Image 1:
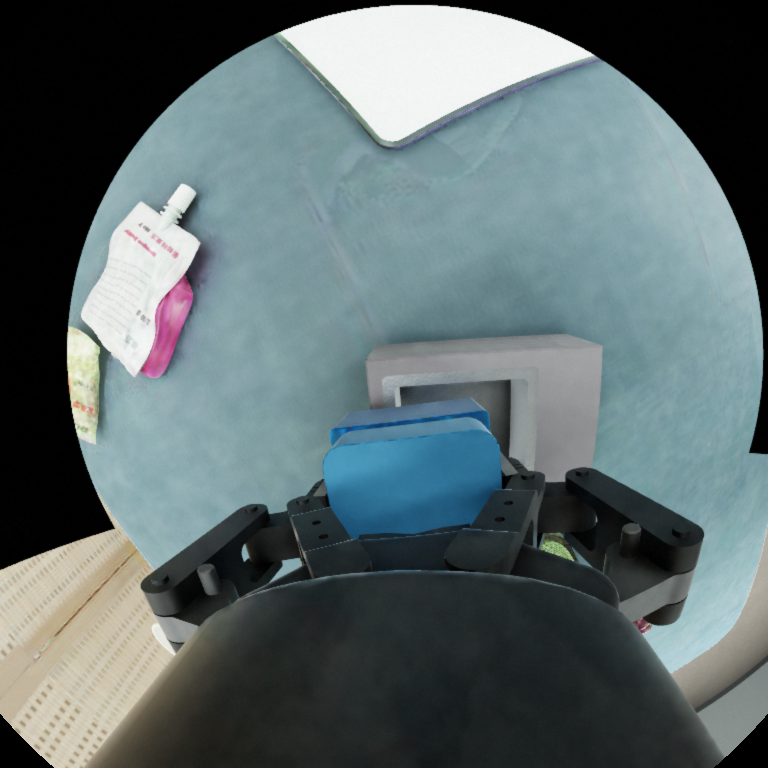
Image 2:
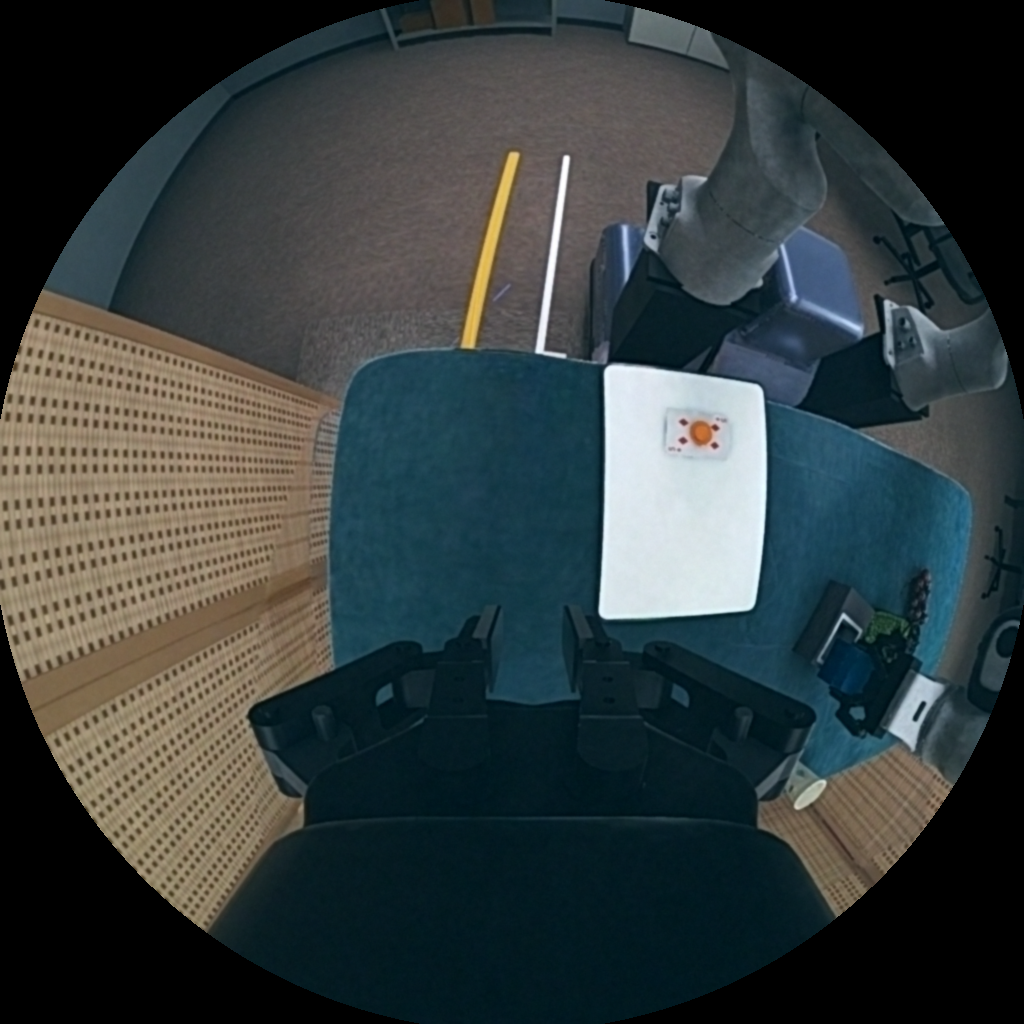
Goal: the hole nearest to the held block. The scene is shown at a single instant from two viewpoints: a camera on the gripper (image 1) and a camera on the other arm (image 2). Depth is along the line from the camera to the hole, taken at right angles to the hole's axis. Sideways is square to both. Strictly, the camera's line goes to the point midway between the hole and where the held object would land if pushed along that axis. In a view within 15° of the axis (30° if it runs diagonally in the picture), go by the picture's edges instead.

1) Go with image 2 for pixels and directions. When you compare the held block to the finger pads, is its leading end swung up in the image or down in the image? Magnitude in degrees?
down, 0.1°

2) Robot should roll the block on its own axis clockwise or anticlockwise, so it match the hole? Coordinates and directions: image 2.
clockwise

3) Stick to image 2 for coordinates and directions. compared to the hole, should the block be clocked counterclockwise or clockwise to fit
clockwise

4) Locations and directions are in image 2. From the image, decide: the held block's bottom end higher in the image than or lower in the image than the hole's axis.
lower

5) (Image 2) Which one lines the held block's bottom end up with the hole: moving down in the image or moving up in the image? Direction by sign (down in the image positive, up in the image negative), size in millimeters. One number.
-25

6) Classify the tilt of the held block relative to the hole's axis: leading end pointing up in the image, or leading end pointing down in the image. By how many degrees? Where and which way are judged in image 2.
down, 1.8°

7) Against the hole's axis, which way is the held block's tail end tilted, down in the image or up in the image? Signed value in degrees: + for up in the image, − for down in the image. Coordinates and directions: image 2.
+1.8

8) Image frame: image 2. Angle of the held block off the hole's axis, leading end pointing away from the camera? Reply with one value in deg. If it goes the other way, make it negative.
+8.3
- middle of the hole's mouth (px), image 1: [464, 445]
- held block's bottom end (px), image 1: [417, 465]
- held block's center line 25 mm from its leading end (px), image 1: [417, 483]
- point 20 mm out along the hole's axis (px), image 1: [468, 463]
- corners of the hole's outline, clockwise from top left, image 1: [394, 387], [528, 378], [522, 494], [404, 502]
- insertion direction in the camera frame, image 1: [0.10, -0.25, 0.96]
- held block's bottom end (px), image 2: [837, 662]
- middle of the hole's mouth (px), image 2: [841, 645]
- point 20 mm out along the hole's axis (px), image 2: [849, 649]
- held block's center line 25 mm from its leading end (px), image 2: [846, 668]
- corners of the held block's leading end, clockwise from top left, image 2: [836, 637], [856, 649], [837, 686], [815, 675]
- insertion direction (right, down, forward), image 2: [0.05, -0.08, 1.00]
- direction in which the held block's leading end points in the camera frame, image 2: [0.16, 0.02, 0.99]
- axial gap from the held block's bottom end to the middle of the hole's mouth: 8 mm
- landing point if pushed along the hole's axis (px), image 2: [834, 660]
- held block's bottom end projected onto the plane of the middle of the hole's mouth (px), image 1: [417, 458]

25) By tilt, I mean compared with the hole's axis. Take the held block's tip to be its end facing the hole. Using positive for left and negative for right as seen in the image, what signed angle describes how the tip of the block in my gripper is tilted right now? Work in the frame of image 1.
2.0°

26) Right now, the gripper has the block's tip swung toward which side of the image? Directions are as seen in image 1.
Left
